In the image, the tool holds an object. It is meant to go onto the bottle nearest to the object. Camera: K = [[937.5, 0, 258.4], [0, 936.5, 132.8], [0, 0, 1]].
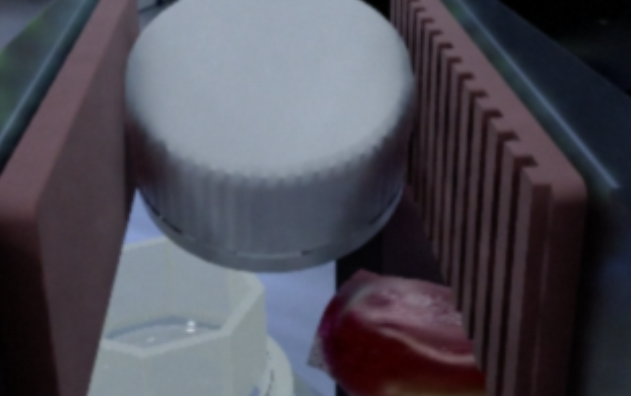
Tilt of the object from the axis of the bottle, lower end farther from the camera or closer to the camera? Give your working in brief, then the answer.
If it were straight, the object would be seen about 64° from end-on
It's seen about 41° from end-on
Its rear end leans 64 - 41 = 23° closer to the camera, so its lower end points farther from the camera
=> farther

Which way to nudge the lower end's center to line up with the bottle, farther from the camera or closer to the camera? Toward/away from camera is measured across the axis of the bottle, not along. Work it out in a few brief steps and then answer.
Lower end at [269, 161], bottle at [156, 290]
Gap along the axis ≈ 14.9 mm
Pushed straight on, it lands at [273, 273]
Its miss has a component of 8.5 px farther from the camera
Scale that way ≈ 4.67 px/mm
Offset = 8.5 / 4.67 = 1.8 mm
=> closer

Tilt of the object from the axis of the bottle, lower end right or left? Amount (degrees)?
1° right

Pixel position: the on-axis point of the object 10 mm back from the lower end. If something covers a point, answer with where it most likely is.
[268, 99]

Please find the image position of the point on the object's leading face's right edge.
[403, 151]

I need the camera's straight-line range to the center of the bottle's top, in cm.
11.2 cm

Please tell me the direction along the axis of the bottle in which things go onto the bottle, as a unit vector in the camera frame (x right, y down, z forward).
[0.03, 0.91, 0.41]

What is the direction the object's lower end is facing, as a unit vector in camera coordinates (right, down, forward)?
[0.02, 0.67, 0.74]

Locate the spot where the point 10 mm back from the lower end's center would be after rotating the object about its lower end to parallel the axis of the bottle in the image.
[267, 78]

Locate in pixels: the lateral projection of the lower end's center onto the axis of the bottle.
[146, 176]
